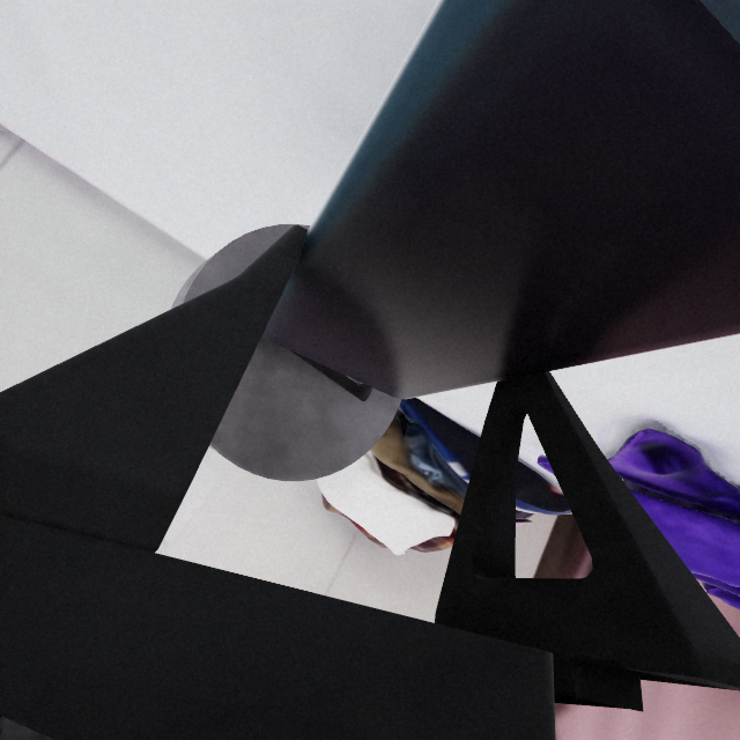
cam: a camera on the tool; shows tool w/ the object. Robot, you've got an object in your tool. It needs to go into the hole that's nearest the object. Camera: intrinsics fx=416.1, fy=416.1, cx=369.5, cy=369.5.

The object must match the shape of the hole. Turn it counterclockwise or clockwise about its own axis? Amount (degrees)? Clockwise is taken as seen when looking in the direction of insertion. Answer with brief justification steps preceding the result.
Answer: Across its leading end, its midline runs from (259, 326) to (400, 391)
Matched to the hole, that would run from (264, 318) to (397, 399)
So it's rolled about 7° counterclockwise
Answer: Clockwise, 7 degrees
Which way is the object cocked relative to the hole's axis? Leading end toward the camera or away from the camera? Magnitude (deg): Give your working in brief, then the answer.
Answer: Leading end at (334, 361)
50 mm back along its center line: (383, 334)
If it were straight, that would be at (409, 362)
The difference has a component of 23.0 px toward the camera
At about 2.39 px/mm, that's 23.0 / 2.39 = 9.6 mm
Its back end leans asin(9.6 / 50) = 11° that way, so its leading end points away from the camera
Answer: Away, 11 degrees
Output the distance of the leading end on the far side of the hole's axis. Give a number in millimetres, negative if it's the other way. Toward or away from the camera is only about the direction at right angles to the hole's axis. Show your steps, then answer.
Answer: Leading end at (334, 361), hole at (312, 354)
Gap along the axis ≈ 10.2 mm
Pushed straight in, it lands at (322, 361)
Its miss has a component of 9.8 px away from the camera
Scale that way ≈ 1.99 px/mm
Offset = 9.8 / 1.99 = 4.9 mm
Answer: +4.9
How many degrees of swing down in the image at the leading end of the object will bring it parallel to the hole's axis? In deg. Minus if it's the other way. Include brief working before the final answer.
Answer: Leading end at (334, 361)
50 mm back along its center line: (383, 334)
If it were straight, that would be at (409, 362)
The difference has a component of 28.0 px up in the image
At about 3.06 px/mm, that's 28.0 / 3.06 = 9.2 mm
Its back end leans asin(9.2 / 50) = 11° that way, so its leading end points down in the image
Answer: -11
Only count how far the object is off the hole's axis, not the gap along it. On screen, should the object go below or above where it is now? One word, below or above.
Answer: above
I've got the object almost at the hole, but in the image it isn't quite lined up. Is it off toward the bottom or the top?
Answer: bottom
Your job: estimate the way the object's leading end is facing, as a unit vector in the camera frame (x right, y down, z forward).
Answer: [-0.40, 0.16, 0.91]
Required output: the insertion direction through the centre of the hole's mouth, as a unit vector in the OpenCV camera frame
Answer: [-0.57, -0.03, 0.82]
